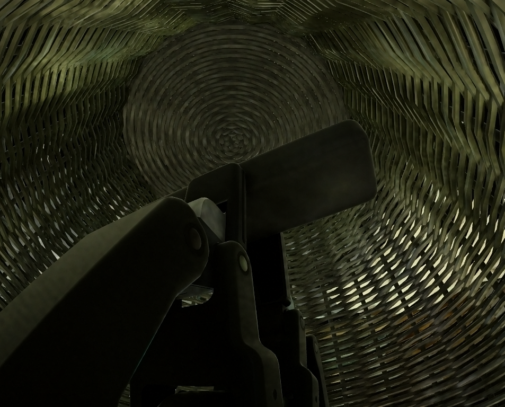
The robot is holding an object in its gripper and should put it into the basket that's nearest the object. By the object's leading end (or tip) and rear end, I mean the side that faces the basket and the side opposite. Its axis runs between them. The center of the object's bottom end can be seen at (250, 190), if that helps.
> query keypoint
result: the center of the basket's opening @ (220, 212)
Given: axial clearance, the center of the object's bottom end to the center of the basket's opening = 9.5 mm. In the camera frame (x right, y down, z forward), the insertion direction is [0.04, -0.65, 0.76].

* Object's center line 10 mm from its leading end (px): (251, 206)
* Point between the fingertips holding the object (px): (240, 208)
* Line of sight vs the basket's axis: 43°
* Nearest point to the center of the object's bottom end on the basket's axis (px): (218, 225)
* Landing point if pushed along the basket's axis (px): (250, 177)

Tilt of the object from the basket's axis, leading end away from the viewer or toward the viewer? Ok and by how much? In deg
6° toward

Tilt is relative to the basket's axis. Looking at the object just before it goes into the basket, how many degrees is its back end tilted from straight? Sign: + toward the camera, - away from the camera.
-6°

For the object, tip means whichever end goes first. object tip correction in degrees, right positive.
3

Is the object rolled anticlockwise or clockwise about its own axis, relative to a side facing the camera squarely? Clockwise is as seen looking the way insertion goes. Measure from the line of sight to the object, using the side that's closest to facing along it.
Anticlockwise

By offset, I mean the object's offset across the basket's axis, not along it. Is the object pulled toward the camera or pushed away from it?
pulled

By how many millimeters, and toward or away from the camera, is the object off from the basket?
22.8 mm toward the camera.
